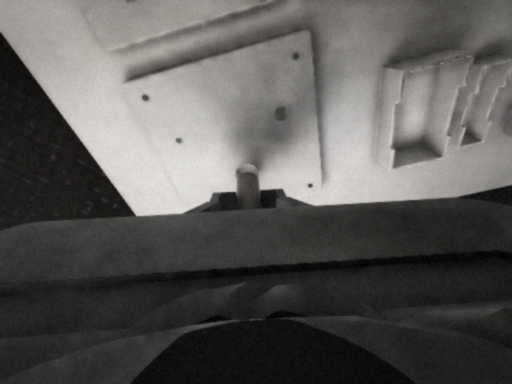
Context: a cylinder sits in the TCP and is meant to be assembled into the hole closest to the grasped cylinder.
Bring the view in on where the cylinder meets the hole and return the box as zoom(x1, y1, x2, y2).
zoom(180, 120, 280, 220)
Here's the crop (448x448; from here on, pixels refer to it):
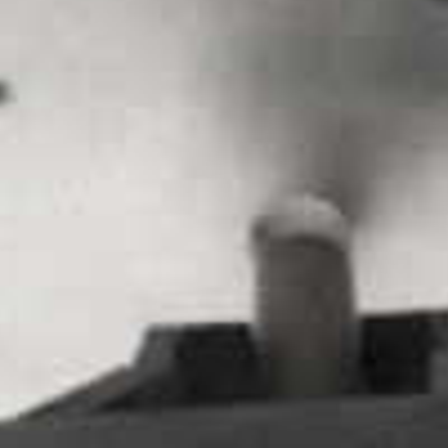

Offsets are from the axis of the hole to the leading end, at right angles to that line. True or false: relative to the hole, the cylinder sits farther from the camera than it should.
True

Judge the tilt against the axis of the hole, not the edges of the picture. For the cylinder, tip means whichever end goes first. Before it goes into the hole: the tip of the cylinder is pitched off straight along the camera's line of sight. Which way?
Toward the lens

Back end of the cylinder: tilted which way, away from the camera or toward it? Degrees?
Away from the camera, 2.4°
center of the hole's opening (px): [301, 243]
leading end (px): [303, 272]
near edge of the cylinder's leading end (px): [300, 231]
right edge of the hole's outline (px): [353, 239]
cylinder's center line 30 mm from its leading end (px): [310, 395]
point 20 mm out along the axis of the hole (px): [306, 310]
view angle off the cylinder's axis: 34.3 degrees
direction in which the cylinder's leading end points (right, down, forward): [-0.06, -0.60, 0.80]
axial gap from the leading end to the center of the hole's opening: 6.7 mm
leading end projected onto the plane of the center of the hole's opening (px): [301, 251]
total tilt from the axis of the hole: 2.5 degrees
